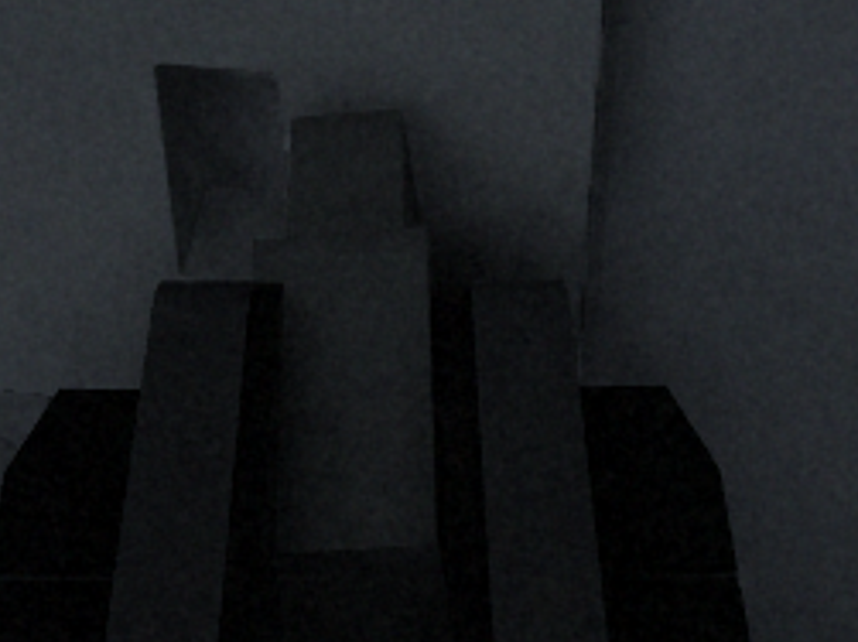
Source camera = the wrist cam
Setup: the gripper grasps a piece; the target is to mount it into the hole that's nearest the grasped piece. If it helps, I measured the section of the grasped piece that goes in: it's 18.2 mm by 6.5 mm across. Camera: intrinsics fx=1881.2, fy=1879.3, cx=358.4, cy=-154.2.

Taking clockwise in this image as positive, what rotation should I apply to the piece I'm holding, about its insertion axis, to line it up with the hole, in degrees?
+6°

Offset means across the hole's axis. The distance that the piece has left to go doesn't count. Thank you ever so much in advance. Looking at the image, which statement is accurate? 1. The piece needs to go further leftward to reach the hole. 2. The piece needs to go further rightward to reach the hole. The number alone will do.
1

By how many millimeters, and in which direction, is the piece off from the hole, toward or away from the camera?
2.1 mm toward the camera

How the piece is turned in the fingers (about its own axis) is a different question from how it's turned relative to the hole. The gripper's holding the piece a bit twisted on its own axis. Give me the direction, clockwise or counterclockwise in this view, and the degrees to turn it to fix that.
Clockwise, 6°

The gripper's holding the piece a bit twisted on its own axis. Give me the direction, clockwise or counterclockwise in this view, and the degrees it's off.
Counterclockwise, 6°

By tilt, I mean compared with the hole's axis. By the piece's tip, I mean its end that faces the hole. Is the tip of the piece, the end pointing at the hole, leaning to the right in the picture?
No
